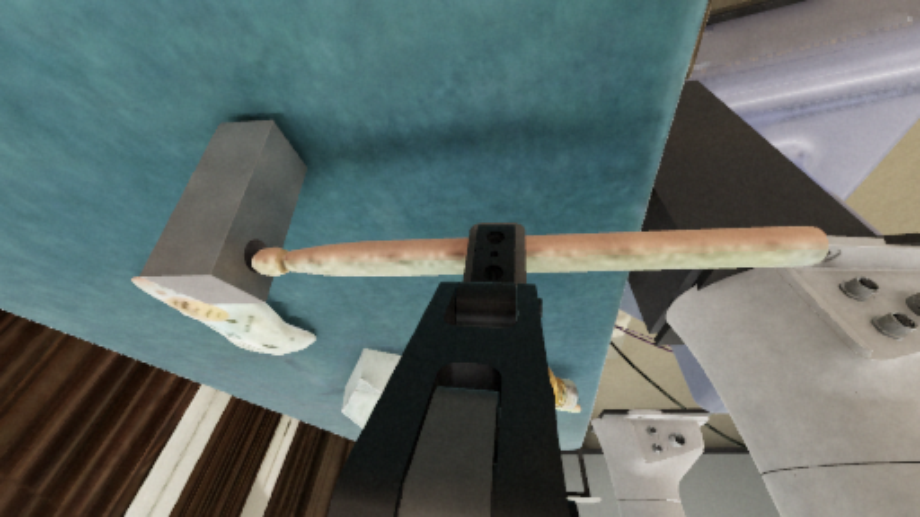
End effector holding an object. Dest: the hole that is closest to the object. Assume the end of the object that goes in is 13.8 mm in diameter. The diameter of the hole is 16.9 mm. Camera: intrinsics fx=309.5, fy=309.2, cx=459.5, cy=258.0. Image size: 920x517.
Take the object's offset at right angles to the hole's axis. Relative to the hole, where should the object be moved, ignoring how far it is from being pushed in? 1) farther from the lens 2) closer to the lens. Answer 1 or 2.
1
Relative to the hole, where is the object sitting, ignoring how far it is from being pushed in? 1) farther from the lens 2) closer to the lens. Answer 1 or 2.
2
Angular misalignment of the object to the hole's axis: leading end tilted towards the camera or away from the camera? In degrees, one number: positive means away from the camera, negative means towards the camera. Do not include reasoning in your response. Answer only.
4
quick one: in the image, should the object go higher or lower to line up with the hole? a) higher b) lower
a
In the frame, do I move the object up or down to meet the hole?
up
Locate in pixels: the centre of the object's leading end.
[254, 262]
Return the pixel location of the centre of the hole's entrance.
[257, 255]
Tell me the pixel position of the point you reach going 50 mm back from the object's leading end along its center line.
[351, 259]
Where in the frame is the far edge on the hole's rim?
[268, 255]
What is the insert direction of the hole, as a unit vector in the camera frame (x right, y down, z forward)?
[-1.00, 0.02, 0.07]
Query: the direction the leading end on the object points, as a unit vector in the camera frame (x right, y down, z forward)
[-0.99, 0.03, 0.14]
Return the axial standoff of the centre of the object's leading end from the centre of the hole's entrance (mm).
2.1 mm
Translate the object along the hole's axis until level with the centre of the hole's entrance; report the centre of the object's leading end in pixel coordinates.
[250, 262]
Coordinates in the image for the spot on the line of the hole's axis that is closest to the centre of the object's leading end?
[261, 255]
